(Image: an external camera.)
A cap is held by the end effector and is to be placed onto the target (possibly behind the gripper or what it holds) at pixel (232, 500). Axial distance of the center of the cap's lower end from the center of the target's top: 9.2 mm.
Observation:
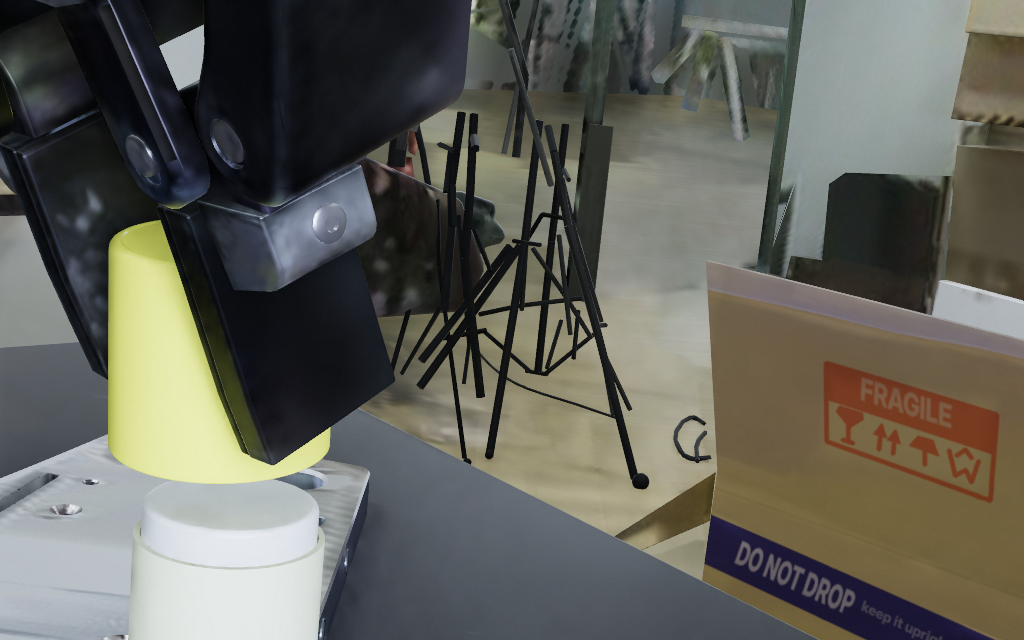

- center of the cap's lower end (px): [220, 442]
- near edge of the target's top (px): [230, 532]
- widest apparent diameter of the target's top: 178 px
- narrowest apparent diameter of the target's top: 60 px
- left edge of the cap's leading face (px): [108, 441]
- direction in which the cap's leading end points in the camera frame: [-0.07, 0.96, 0.28]
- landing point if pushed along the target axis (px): [216, 505]
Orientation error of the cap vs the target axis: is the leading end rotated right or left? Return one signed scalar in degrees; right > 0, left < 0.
+2
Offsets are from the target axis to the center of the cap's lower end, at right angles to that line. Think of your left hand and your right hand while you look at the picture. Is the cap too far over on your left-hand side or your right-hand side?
It's too far over on the left-hand side.
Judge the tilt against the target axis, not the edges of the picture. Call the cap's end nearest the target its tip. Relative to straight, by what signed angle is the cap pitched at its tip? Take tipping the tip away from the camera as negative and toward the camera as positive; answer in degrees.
-3°
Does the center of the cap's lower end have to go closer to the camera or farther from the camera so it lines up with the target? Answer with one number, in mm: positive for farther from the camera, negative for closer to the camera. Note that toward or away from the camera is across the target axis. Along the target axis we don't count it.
+2.2
